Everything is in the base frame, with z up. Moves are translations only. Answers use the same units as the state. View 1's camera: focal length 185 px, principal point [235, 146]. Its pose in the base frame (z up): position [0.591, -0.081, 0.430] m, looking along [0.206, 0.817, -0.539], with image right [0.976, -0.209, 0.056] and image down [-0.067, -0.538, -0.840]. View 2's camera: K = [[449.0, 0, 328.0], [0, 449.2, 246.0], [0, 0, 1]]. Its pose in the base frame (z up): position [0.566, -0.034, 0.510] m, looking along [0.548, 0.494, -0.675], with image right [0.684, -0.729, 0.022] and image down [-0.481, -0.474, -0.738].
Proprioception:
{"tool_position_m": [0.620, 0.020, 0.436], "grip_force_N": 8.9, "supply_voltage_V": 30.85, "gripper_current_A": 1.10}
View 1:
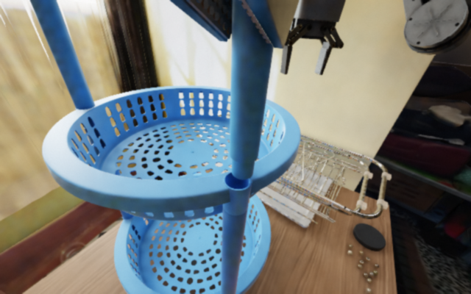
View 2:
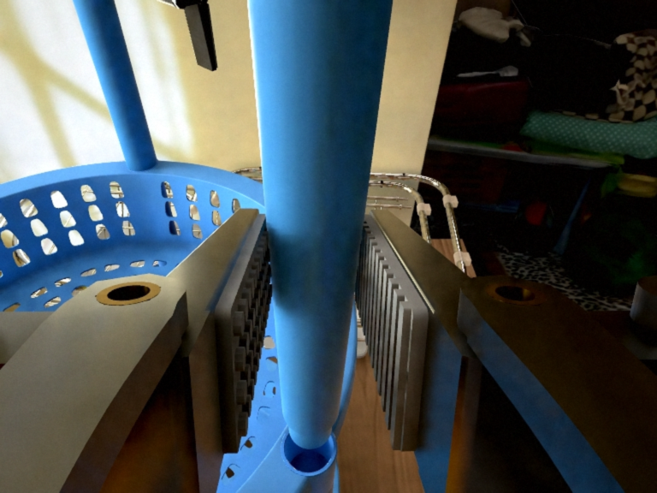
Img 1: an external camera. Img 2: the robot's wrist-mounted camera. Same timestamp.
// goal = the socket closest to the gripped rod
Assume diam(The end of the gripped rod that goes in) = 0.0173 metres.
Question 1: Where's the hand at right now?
[0.620, 0.020, 0.436]
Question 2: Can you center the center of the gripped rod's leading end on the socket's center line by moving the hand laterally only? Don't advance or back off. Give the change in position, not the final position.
[-0.004, -0.004, 0.000]
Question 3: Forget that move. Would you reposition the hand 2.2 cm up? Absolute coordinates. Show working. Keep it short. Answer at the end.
Now at [0.620, 0.020, 0.436]
Move by [0.000, 0.000, 0.022]
x: 0.620 + 0.000 = 0.620
y: 0.020 + 0.000 = 0.020
z: 0.436 + 0.022 = 0.458
Answer: [0.620, 0.020, 0.458]
